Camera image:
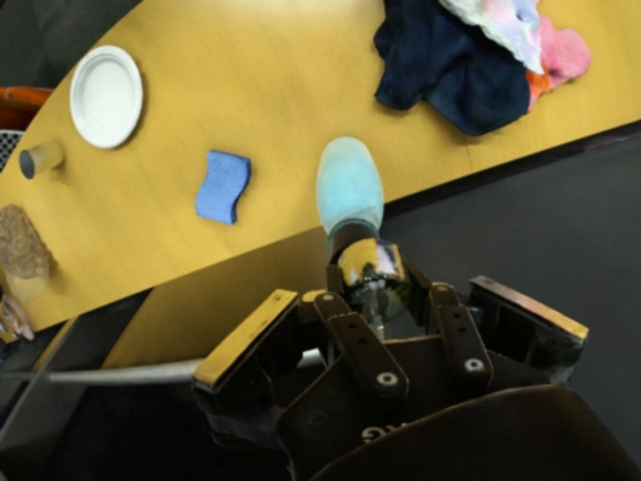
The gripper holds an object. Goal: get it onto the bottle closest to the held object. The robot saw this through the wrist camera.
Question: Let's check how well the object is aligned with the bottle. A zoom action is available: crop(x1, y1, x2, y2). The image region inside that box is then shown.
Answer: crop(290, 150, 460, 320)
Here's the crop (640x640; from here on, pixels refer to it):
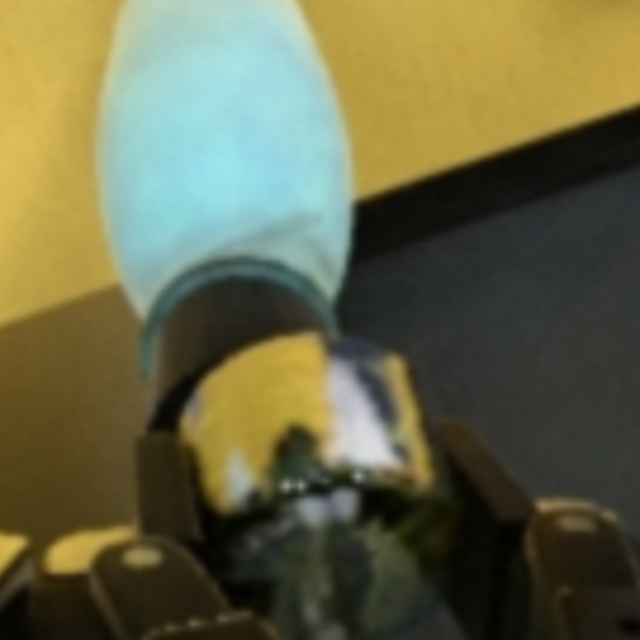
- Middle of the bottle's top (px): [248, 444]
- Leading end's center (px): [304, 433]
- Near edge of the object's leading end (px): [294, 332]
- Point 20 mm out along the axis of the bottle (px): [254, 521]
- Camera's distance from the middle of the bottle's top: 18.7 cm
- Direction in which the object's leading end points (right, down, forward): [0.00, -0.60, 0.80]
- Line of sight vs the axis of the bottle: 36°
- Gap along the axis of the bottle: 0.0100 m
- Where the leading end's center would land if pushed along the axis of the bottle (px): [298, 397]
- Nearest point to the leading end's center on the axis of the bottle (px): [251, 480]
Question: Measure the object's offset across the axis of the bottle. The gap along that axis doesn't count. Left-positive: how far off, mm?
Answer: -9.0 mm
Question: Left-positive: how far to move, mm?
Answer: 9.0 mm
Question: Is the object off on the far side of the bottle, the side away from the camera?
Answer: No
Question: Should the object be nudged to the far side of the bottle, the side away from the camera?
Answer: Yes
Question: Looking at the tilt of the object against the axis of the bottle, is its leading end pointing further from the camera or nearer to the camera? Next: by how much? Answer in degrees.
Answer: Nearer, 7°
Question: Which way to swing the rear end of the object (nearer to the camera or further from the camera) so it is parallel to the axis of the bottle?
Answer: Nearer
